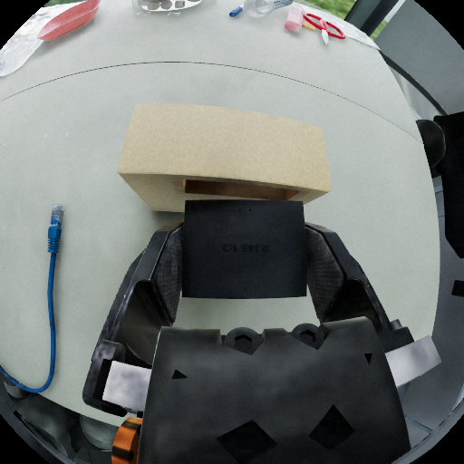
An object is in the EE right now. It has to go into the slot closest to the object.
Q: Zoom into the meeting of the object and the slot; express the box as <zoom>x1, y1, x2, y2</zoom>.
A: <zoom>120, 150, 330, 360</zoom>
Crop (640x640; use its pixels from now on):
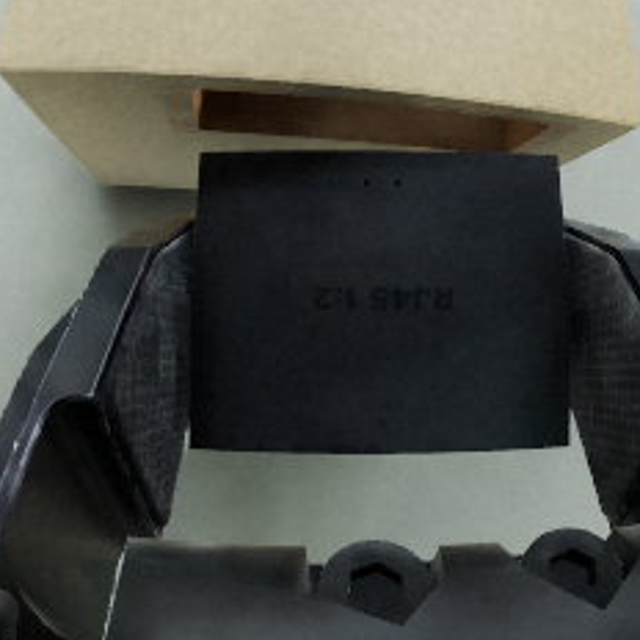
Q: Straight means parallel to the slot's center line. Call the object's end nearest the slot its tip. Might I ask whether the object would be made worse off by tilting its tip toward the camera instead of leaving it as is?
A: No
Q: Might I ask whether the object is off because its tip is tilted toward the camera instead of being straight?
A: No
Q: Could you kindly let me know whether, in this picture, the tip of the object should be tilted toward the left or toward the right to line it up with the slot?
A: The tip should be tilted toward the right.
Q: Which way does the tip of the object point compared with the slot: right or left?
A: Left
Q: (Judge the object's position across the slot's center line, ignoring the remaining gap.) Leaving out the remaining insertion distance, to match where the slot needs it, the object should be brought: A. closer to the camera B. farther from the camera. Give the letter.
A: A
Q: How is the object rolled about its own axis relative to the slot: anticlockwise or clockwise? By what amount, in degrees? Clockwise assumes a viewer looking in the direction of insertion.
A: Anticlockwise, 10°
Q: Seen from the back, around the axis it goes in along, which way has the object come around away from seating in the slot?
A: Counterclockwise
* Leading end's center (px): (378, 169)
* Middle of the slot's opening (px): (369, 124)
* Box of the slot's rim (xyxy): [190, 88, 553, 156]
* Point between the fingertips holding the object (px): (377, 223)
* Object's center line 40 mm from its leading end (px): (379, 418)
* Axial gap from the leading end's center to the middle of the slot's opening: 6.8 mm
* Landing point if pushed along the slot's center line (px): (379, 129)
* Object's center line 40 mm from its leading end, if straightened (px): (372, 416)
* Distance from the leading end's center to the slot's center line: 3.1 mm
